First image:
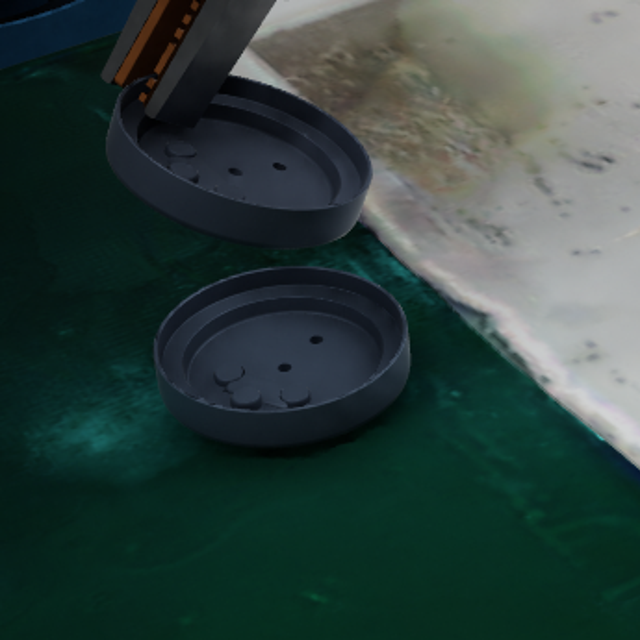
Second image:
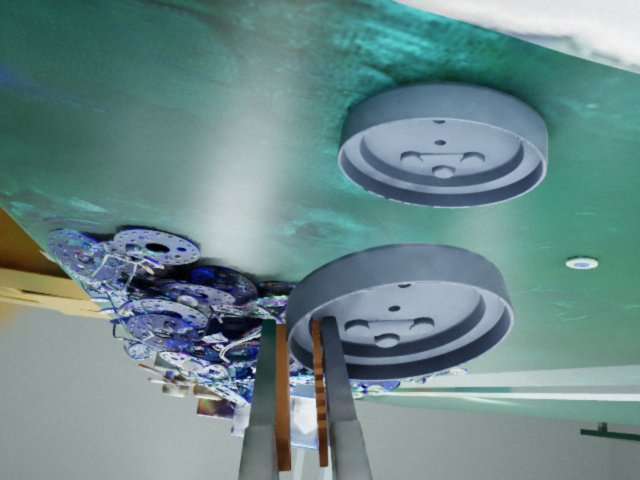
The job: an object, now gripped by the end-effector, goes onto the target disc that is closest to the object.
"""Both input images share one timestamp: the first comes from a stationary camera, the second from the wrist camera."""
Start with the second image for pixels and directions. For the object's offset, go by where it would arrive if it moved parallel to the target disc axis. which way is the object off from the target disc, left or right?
left
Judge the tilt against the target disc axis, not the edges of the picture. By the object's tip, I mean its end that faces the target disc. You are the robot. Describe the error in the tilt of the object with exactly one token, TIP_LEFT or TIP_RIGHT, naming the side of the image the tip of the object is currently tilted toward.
TIP_LEFT
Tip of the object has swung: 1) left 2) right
1
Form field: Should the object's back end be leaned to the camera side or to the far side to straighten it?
The back end should be leaned 17° to the far side.
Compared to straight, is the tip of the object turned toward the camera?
No
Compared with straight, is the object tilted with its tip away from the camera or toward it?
It's tilted with its tip away from the camera.
